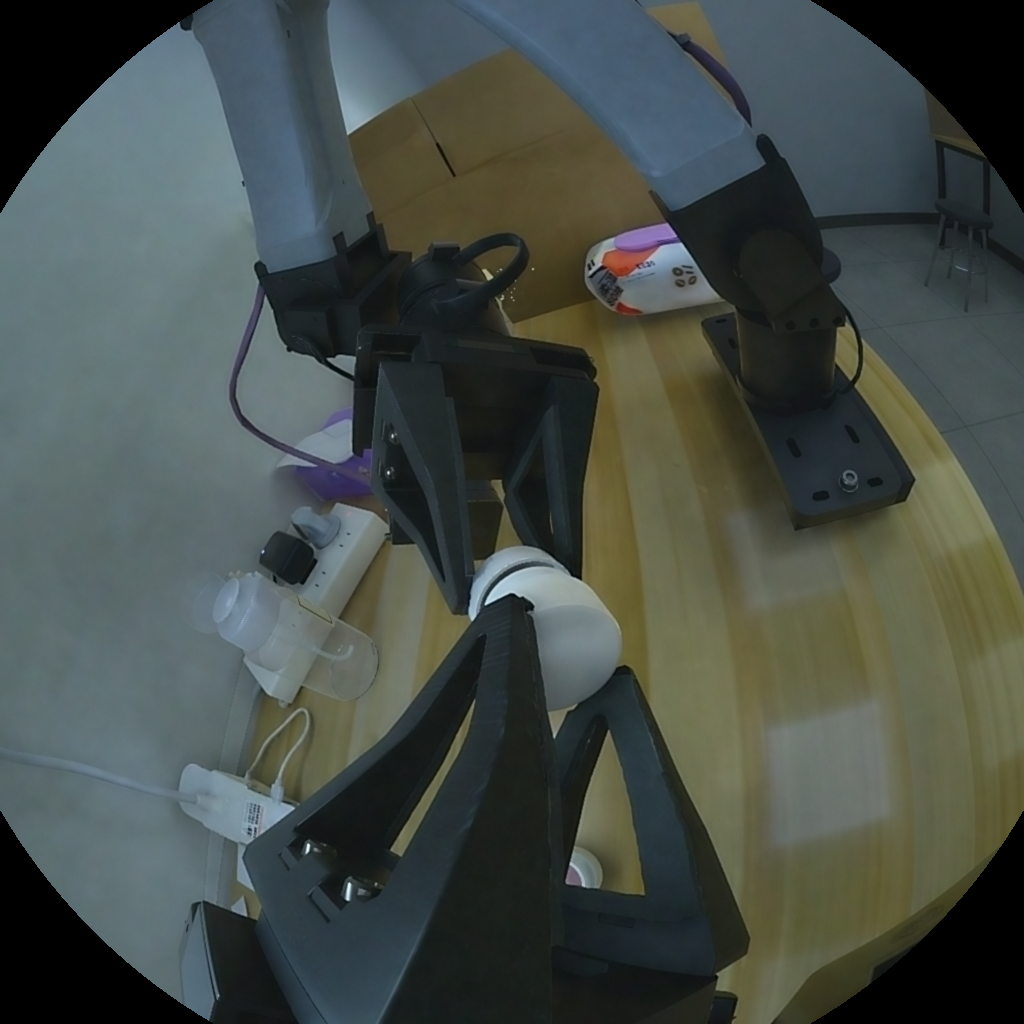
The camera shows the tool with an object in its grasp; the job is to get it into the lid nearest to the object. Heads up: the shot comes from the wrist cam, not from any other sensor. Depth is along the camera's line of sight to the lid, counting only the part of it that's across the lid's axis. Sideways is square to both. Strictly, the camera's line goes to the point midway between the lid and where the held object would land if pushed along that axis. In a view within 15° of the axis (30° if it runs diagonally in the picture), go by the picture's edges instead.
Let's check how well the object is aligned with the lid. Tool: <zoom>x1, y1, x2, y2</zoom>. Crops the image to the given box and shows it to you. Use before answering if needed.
<zoom>440, 460, 660, 680</zoom>
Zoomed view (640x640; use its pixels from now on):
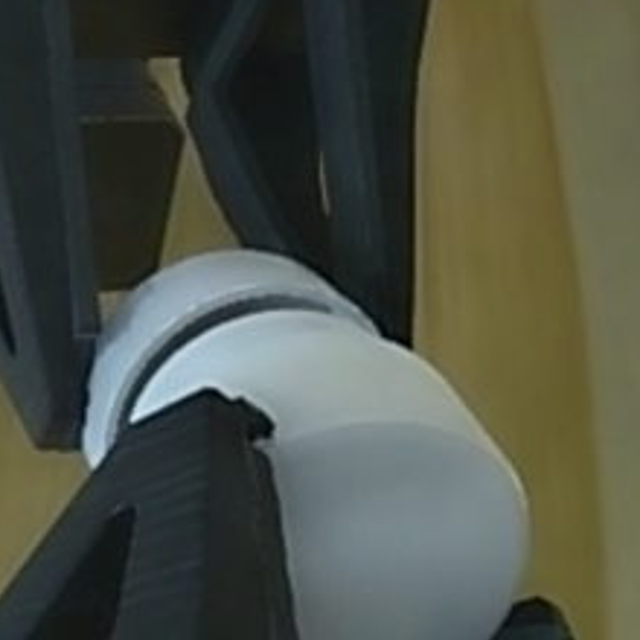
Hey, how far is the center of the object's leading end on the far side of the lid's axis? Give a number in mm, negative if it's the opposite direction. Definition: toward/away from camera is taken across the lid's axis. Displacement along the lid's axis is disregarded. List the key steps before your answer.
Leading end at (272, 443), lid at (255, 430)
Gap along the axis ≈ 8.8 mm
Pushed straight in, it lands at (239, 403)
Its miss has a component of 31.0 px toward the camera
Scale that way ≈ 7.73 px/mm
Offset = 31.0 / 7.73 = 4.0 mm
Answer: -4.0
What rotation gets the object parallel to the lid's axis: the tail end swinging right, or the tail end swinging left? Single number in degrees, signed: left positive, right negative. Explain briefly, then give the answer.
Leading end at (272, 443)
20 mm back along its center line: (331, 566)
If it were straight, that would be at (366, 550)
The difference has a component of 37.1 px left
At about 11.94 px/mm, that's 37.1 / 11.94 = 3.1 mm
Its tail end leans asin(3.1 / 20) = 9° that way, so its leading end points right
Answer: -9
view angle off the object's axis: 36 deg
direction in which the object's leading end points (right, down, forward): [-0.20, -0.31, 0.93]
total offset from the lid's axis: 4.0 mm
